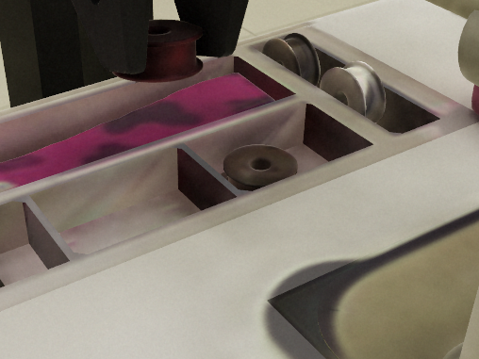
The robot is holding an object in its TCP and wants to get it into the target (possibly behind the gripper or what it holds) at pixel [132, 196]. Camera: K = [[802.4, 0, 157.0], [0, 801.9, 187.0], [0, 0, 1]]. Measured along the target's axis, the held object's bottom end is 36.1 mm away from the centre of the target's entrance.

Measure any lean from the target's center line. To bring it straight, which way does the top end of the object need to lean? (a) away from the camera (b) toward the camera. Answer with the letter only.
b
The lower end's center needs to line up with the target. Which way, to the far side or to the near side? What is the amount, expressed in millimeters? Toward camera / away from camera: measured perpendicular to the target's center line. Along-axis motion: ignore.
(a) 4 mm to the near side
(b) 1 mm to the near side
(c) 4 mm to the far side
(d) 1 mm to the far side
d
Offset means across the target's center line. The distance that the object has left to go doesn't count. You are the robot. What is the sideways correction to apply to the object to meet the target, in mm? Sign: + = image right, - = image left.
-7 mm
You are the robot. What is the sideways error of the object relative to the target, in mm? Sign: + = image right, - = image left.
+7 mm
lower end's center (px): [157, 68]
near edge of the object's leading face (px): [158, 82]
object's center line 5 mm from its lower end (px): [156, 46]
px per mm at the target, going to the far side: 2.3
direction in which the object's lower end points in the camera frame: [0.03, 0.90, 0.43]
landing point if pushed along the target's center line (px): [161, 197]
